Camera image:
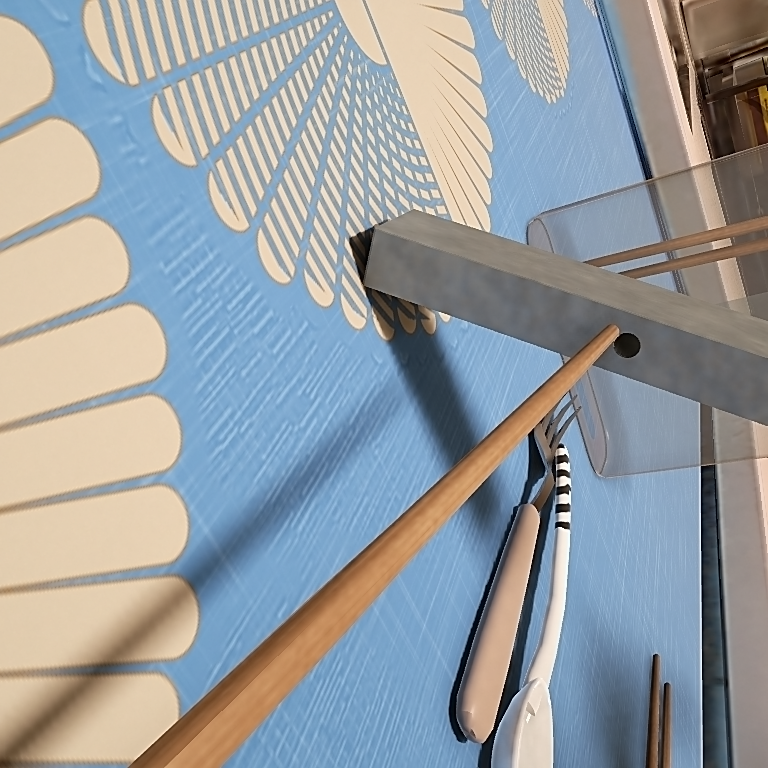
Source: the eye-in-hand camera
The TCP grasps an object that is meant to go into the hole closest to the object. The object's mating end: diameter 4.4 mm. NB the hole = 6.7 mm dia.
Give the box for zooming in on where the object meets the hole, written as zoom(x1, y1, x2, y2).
zoom(550, 290, 650, 390)
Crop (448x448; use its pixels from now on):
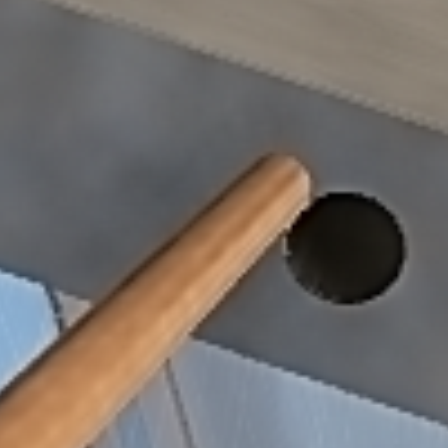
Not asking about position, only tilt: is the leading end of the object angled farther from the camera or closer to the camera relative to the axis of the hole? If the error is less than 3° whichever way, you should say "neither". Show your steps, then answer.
Leading end at [283, 178]
30 mm back along its center line: [87, 374]
If it were straight, that would be at [202, 356]
The difference has a component of 63.9 px farther from the camera
At about 18.9 px/mm, that's 63.9 / 18.9 = 3.4 mm
Its back end leans asin(3.4 / 30) = 7° that way, so its leading end points closer to the camera
Final answer: Closer
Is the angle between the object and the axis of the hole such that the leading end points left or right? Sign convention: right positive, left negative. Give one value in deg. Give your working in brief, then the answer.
Leading end at [283, 178]
30 mm back along its center line: [87, 374]
If it were straight, that would be at [202, 356]
The difference has a component of 99.4 px left
At about 20.68 px/mm, that's 99.4 / 20.68 = 4.8 mm
Its back end leans asin(4.8 / 30) = 9° that way, so its leading end points right
Final answer: +9
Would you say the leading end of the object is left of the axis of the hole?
Yes
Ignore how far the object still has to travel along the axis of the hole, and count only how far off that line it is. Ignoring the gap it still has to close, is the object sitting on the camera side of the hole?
Yes
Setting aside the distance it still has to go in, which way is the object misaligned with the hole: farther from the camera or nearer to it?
Nearer
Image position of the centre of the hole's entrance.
[344, 248]
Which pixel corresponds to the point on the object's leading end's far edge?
[272, 207]
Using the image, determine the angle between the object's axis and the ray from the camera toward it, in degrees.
27
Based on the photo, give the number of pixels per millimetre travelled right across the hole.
18.1
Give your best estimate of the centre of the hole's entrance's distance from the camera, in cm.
22.2 cm
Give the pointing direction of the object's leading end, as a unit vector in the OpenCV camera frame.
[0.54, -0.38, 0.76]
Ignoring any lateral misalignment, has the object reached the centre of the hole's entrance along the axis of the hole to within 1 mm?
No
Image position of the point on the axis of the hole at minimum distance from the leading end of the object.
[335, 271]
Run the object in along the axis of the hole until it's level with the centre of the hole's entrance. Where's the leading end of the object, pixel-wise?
[293, 157]
